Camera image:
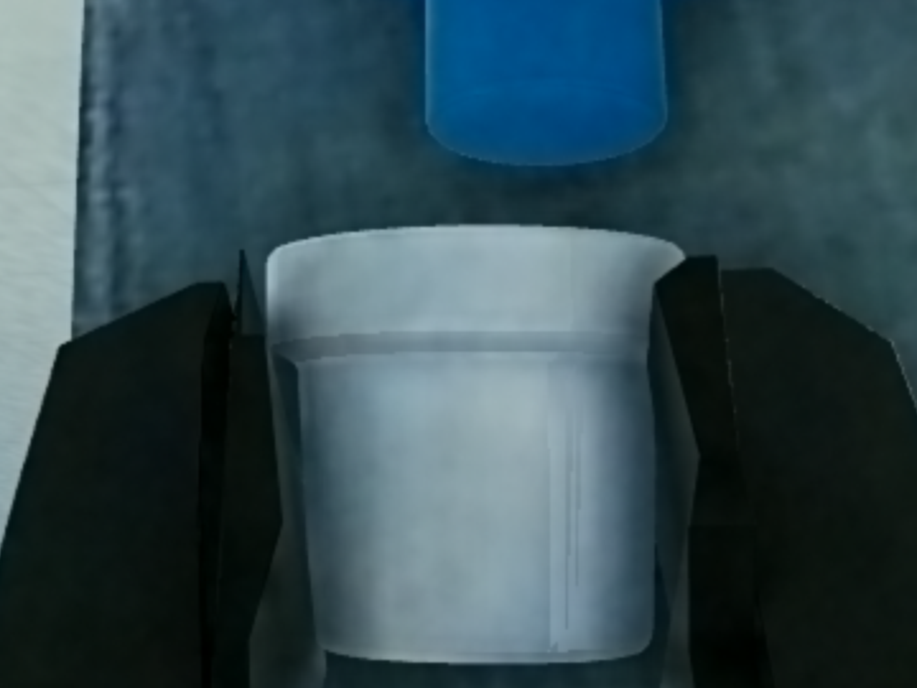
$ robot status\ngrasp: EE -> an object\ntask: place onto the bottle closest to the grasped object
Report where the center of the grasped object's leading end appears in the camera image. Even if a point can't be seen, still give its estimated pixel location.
(473, 252)

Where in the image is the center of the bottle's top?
(546, 128)

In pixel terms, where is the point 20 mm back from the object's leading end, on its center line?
(480, 588)

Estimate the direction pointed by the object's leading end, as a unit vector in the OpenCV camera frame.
[0.00, -0.97, 0.23]

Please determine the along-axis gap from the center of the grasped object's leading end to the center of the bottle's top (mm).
9 mm

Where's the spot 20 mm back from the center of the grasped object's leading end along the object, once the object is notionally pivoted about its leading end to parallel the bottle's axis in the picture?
(478, 585)

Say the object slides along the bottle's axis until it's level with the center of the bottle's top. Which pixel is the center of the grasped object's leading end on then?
(471, 110)

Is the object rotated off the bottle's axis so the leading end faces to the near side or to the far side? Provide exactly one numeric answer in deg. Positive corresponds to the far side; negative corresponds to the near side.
-9.7

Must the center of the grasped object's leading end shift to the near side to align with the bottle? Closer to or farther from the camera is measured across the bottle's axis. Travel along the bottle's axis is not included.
no

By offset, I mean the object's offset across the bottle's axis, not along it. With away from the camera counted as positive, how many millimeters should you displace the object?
4 mm

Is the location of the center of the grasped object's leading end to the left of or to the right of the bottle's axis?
left
